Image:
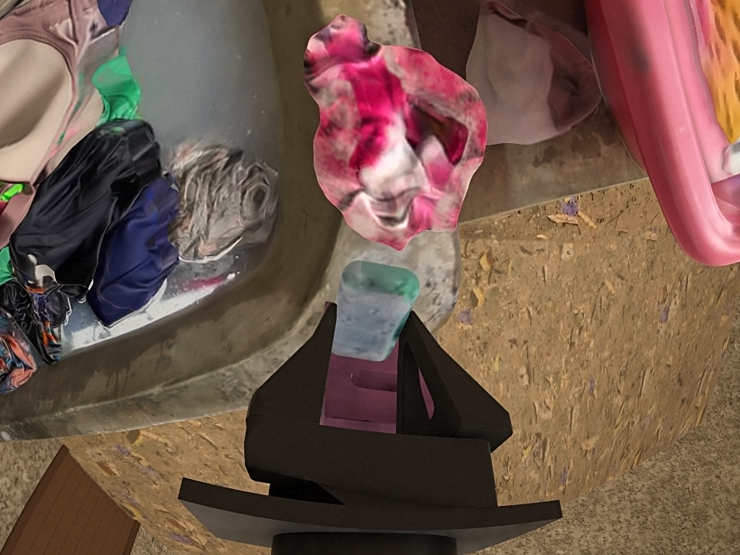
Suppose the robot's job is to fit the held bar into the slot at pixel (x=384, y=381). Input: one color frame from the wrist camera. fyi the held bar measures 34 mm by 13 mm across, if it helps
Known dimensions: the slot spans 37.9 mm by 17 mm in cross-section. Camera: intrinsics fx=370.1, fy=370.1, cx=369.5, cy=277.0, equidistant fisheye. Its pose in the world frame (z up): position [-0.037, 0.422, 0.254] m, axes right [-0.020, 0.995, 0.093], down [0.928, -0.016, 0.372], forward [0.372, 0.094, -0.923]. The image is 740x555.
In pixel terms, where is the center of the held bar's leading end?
[357, 351]

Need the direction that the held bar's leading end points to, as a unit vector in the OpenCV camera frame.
[-0.21, 0.69, 0.69]

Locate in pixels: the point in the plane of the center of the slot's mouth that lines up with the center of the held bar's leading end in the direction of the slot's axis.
[351, 372]

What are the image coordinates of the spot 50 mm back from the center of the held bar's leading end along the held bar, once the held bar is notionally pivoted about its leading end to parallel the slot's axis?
[379, 265]

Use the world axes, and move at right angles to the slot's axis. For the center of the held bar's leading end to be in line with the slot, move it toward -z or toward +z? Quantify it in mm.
+z, 4.6 mm

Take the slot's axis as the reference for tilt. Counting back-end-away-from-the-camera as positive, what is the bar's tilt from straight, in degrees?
-23 degrees

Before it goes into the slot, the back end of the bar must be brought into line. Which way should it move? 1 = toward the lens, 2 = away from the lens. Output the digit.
2

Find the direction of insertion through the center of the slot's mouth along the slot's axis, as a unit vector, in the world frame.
[0.98, -0.21, 0.00]

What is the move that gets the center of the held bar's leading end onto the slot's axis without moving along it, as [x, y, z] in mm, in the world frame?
[3.9, 18.0, 4.6]

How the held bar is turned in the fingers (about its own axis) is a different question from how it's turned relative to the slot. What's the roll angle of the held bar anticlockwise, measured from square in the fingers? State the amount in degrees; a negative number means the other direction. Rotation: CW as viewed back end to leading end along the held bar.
-1

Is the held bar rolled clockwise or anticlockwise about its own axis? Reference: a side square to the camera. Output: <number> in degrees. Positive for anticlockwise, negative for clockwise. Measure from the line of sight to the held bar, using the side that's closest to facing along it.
12

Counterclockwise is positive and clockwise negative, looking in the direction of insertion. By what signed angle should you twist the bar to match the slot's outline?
+3°

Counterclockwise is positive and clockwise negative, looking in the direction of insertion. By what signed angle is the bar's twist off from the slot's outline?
-3°

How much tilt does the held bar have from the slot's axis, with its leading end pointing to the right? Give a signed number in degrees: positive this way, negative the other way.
-4

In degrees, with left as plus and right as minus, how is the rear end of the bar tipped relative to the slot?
-4°
